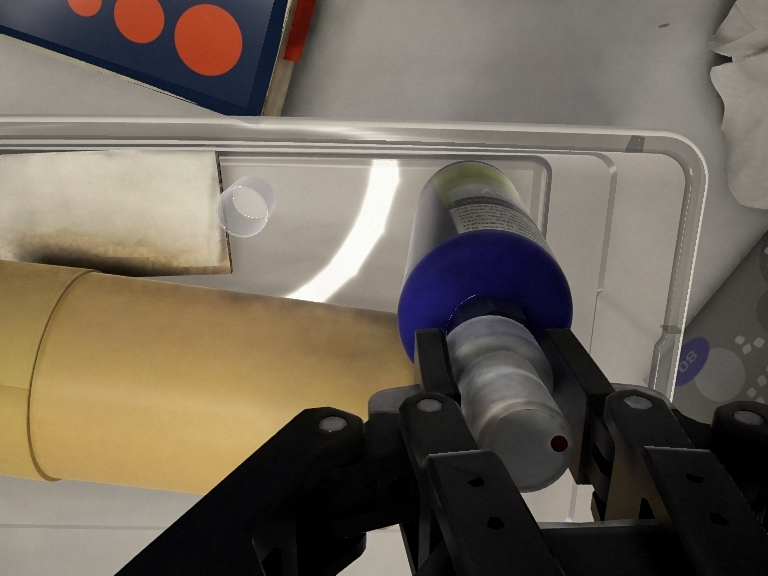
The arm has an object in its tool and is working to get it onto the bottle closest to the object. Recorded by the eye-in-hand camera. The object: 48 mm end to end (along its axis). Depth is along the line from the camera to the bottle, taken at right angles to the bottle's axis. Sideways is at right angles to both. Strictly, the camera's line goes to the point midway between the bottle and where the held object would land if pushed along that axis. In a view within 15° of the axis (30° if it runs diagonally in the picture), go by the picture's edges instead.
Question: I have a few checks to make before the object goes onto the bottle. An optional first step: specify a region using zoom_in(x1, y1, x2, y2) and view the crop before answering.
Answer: zoom_in(360, 246, 690, 576)
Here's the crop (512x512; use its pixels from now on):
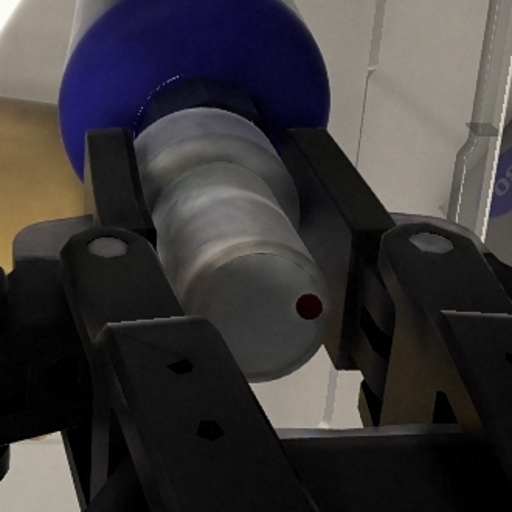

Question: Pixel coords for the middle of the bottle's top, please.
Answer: (210, 162)

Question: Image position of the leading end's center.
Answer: (199, 187)

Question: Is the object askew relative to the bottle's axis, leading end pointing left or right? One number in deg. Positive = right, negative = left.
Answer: -4

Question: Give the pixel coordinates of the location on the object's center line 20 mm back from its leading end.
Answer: (224, 231)

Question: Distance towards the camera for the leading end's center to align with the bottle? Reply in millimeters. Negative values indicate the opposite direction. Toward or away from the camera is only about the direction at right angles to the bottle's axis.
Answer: 2.7

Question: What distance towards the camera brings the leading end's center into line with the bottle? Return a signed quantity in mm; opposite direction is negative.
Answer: 2.7

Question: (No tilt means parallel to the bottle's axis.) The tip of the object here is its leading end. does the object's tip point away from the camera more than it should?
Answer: yes

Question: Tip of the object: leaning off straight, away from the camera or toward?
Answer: Away

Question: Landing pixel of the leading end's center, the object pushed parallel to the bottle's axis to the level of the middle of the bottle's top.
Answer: (197, 182)

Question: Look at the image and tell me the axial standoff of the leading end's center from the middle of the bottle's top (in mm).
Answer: 2.2

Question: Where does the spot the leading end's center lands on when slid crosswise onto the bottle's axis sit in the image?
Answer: (212, 167)

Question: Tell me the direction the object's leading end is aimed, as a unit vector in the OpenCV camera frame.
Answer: [-0.03, -0.21, 0.98]

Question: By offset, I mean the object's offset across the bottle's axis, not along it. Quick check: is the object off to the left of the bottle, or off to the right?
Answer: It's off to the left.

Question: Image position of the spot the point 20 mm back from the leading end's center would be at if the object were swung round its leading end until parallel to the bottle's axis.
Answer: (219, 246)
